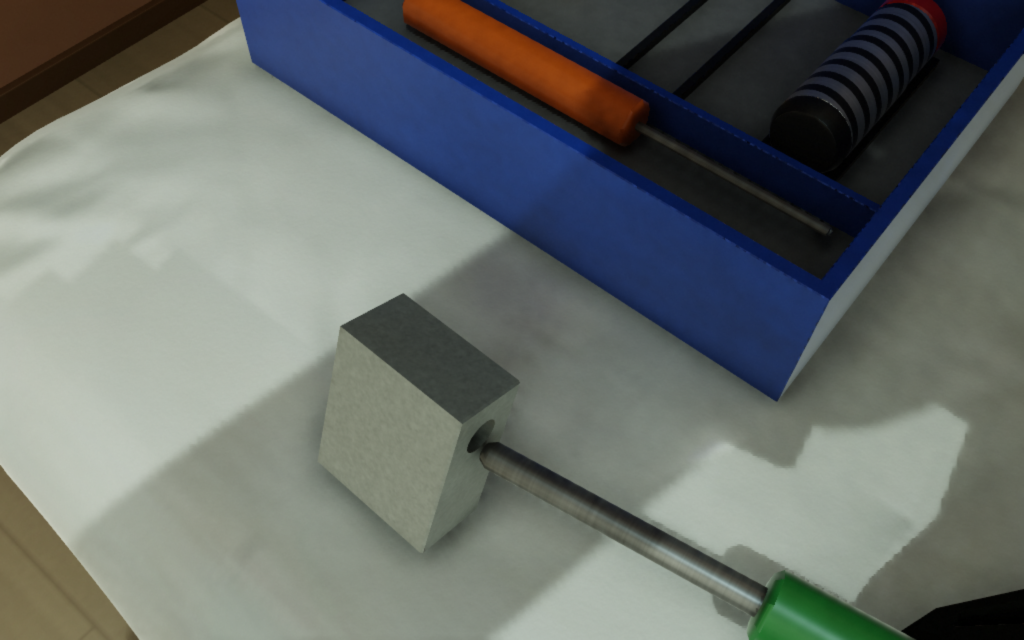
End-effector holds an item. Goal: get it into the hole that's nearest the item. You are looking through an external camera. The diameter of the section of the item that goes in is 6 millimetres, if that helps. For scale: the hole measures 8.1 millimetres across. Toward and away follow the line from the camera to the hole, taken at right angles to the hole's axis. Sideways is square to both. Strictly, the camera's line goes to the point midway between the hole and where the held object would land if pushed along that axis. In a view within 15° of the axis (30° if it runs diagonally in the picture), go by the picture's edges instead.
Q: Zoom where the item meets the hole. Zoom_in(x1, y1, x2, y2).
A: zoom_in(430, 400, 630, 600)
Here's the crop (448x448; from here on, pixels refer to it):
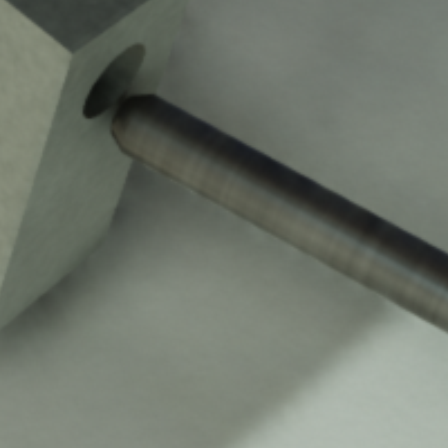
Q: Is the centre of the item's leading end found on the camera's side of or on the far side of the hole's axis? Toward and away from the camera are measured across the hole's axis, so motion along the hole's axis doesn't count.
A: Far side
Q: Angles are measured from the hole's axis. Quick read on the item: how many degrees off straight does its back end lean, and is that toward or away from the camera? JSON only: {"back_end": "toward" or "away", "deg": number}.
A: {"back_end": "away", "deg": 5}
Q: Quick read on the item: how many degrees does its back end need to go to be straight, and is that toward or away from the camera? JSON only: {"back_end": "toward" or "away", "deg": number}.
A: {"back_end": "toward", "deg": 5}
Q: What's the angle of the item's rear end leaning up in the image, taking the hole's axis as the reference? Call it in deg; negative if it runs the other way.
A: +10
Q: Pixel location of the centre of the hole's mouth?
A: (114, 81)
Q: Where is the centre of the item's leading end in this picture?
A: (119, 113)
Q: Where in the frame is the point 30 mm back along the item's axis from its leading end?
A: (416, 276)
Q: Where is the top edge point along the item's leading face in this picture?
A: (134, 87)
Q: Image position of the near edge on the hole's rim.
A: (102, 71)
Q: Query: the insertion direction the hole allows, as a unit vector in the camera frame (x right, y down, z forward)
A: [-0.75, -0.55, 0.36]
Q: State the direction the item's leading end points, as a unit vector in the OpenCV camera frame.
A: [-0.86, -0.43, 0.26]
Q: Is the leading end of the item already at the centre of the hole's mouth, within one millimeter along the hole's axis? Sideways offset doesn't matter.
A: Yes
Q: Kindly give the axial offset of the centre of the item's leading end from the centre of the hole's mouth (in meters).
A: 0.001 m
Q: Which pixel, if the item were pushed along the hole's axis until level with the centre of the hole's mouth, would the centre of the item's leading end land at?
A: (115, 109)
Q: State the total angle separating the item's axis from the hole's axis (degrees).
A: 11°
